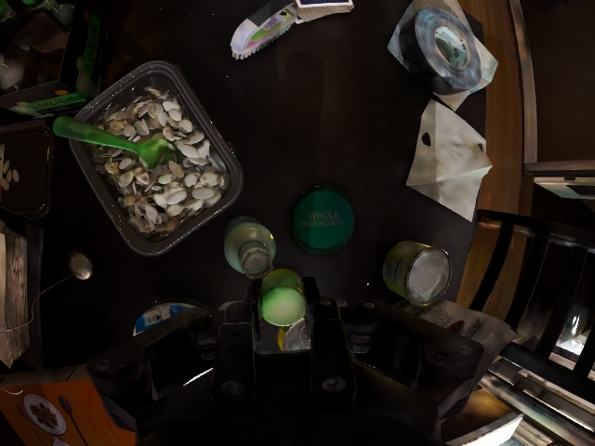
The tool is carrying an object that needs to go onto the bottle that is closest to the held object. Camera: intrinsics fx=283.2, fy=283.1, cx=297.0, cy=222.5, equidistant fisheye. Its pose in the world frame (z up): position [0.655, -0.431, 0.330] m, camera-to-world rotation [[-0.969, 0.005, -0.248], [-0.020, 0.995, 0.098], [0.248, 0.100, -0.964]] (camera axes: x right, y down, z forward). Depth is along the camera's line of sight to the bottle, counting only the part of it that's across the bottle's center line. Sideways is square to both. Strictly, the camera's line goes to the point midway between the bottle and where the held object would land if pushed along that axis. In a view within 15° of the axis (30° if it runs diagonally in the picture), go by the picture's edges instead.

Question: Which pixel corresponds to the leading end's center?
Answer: (282, 292)
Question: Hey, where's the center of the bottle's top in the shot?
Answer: (258, 267)
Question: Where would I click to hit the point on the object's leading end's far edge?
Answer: (291, 309)
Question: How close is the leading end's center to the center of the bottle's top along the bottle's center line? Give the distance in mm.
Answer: 36 mm
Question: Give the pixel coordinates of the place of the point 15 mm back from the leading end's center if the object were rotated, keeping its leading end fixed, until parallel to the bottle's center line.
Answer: (288, 301)
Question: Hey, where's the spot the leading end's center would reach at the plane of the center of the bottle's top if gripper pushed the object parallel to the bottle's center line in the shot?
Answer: (272, 274)
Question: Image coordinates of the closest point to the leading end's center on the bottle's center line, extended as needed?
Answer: (266, 283)
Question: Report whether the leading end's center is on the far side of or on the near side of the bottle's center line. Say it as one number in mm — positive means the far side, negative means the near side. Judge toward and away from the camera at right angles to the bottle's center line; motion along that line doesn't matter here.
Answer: +10
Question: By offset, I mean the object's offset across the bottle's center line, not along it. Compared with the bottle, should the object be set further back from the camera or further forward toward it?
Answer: Further forward
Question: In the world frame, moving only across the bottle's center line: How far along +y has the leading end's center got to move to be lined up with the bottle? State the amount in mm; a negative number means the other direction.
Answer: -6
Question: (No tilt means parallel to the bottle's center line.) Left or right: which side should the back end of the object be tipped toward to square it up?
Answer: Right
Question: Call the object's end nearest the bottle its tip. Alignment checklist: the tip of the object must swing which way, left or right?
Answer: left
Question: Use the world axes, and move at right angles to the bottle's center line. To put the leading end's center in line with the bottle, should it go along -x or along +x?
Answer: +x
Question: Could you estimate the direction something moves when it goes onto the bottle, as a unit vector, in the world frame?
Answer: [0.00, 0.00, -1.00]
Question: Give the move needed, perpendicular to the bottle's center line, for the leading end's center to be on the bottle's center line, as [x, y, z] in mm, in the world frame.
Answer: [9.5, -6.0, 0.0]
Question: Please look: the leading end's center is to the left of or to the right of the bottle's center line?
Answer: Right
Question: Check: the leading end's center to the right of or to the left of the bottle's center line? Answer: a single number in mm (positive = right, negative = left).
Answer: +6
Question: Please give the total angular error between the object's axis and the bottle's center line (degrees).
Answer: 12 degrees
